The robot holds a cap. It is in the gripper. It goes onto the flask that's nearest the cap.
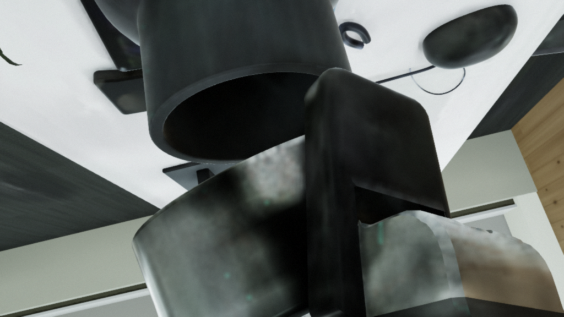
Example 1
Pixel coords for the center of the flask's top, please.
(257, 124)
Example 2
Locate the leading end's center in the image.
(264, 189)
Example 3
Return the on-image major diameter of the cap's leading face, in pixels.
280 px
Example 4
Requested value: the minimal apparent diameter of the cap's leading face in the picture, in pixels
56 px
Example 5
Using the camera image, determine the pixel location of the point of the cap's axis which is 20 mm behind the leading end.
(306, 278)
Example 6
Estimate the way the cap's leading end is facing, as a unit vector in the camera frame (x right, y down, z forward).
[-0.43, -0.87, 0.23]
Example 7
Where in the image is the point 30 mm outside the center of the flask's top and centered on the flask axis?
(283, 253)
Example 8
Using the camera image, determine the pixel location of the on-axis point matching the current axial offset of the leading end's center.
(271, 192)
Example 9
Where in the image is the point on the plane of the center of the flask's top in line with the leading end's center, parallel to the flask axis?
(250, 118)
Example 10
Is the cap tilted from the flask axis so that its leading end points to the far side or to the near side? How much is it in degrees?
Near side, 6°
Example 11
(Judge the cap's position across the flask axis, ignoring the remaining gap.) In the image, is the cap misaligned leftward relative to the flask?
Yes
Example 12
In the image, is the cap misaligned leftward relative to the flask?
Yes
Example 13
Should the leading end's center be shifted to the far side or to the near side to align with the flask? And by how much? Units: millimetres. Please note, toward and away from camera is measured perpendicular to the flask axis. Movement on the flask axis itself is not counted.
Far side, 3.6 mm
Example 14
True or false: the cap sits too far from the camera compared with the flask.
False
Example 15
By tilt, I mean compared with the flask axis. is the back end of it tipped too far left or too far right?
right
